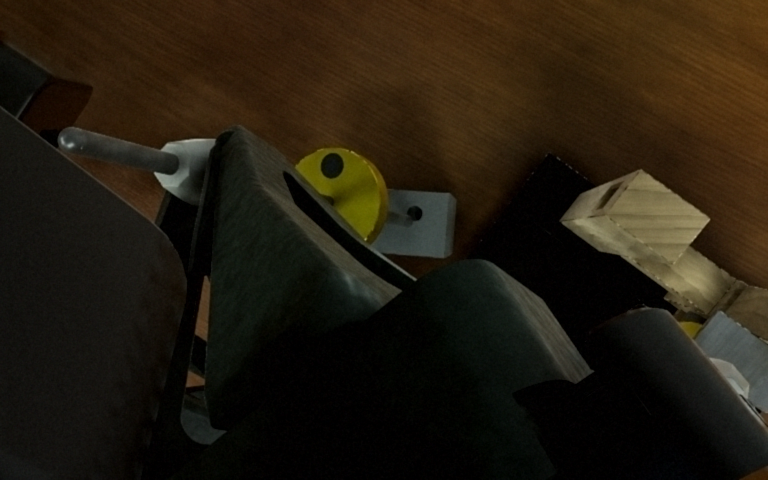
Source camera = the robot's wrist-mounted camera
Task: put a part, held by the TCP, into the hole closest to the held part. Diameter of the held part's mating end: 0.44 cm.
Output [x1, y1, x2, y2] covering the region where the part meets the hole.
[360, 180, 460, 280]
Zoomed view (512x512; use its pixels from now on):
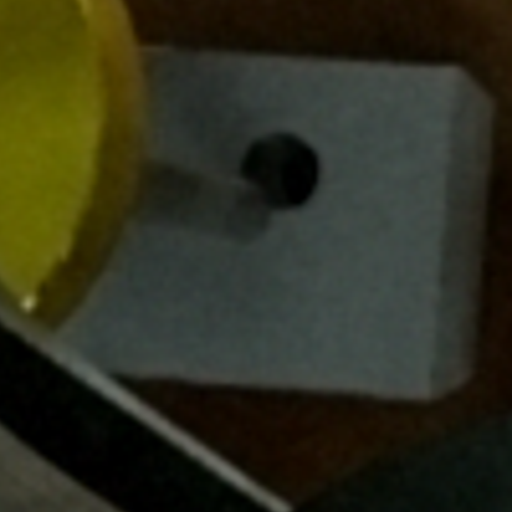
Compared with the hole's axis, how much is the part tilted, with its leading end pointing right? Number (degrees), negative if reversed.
+13
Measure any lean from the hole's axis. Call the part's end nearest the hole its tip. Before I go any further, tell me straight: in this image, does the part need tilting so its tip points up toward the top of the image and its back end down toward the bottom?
Yes
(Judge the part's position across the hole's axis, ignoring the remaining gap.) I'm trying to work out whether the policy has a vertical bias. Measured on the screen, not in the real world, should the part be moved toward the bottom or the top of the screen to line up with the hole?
Top
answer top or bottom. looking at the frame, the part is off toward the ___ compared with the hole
bottom
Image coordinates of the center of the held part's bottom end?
[260, 218]
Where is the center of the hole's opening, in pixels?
[280, 171]
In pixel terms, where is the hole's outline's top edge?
[280, 131]
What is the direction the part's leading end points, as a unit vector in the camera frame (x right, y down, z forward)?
[0.38, 0.06, 0.92]
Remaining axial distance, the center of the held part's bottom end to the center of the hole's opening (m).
Can't tell exactly when looking along the axis: about 0.000 to 0.006 m. A look from the side would help.
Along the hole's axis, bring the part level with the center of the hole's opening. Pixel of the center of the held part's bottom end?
[262, 218]
